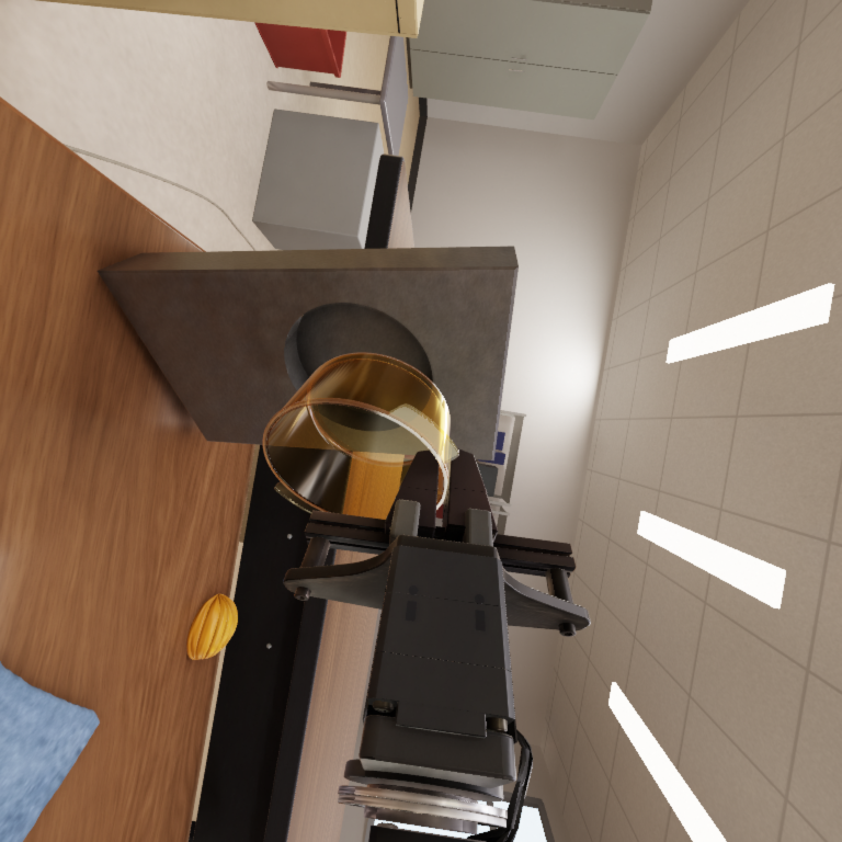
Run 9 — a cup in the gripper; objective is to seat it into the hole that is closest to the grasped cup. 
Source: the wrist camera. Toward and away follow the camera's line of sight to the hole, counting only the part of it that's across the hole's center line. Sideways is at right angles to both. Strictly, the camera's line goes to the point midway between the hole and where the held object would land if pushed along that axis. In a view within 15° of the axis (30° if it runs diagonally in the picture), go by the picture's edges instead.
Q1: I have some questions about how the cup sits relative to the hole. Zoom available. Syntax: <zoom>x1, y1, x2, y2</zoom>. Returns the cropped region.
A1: <zoom>200, 230, 580, 610</zoom>
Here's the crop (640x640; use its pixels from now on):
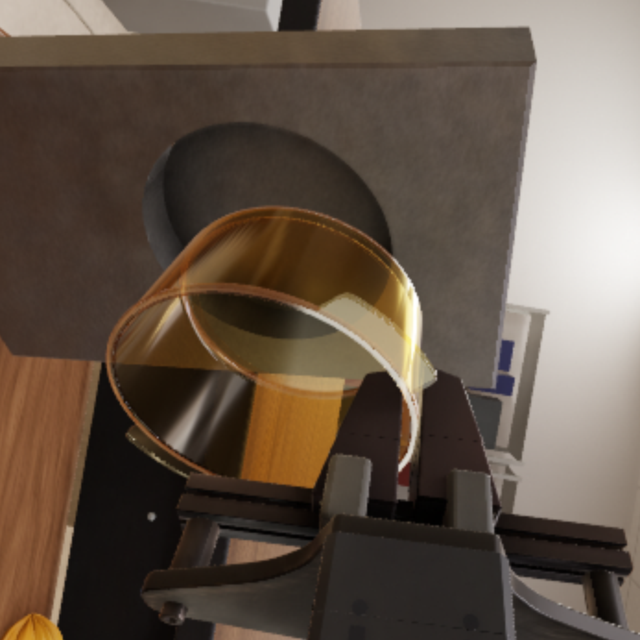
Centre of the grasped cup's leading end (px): (300, 312)
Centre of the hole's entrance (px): (266, 246)
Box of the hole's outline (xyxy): [142, 122, 392, 339]
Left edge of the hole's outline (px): (143, 192)
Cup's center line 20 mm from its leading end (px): (282, 357)
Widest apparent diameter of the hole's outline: 262 px
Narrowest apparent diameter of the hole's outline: 202 px
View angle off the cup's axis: 45°
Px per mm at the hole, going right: 3.0
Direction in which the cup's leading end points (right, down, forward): [0.17, -0.66, 0.73]
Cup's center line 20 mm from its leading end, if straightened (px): (284, 356)
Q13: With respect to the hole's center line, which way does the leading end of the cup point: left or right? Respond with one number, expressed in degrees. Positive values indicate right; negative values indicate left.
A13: 1
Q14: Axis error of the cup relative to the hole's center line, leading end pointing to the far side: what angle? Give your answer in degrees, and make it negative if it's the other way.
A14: -1
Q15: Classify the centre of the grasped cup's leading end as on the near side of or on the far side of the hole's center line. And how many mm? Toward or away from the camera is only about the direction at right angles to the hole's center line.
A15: 0.4 mm to the far side
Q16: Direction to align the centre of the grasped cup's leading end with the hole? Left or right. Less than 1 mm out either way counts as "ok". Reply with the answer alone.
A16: Left
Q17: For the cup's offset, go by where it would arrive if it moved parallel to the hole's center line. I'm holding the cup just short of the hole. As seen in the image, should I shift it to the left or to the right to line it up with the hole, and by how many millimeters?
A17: To the left, 18.5 mm
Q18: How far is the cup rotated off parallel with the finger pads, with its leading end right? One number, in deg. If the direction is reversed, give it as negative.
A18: 4
